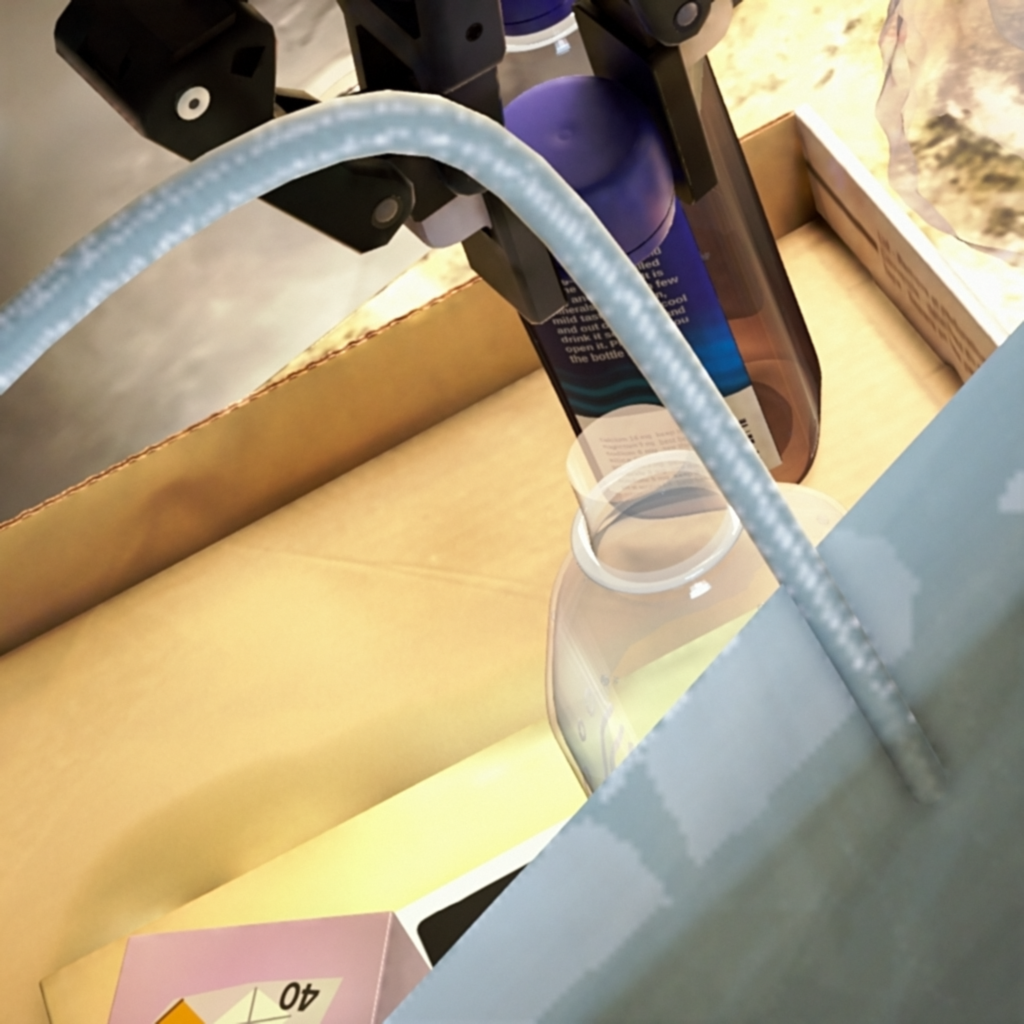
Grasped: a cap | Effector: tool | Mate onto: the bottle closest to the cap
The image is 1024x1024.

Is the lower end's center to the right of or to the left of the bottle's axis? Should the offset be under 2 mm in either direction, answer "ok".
Right
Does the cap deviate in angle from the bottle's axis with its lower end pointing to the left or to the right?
Left
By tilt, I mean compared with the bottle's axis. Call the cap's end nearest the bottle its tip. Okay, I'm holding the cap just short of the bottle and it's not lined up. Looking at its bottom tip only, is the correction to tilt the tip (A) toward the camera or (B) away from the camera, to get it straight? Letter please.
A
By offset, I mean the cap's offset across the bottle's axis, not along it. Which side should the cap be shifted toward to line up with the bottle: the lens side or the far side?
the lens side
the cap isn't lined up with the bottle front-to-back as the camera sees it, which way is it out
back, away from the camera
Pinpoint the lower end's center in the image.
[593, 218]
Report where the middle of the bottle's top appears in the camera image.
[628, 452]
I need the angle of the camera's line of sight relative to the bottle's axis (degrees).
46
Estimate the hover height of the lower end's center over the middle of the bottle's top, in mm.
37
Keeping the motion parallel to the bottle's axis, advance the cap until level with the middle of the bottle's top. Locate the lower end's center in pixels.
[655, 366]
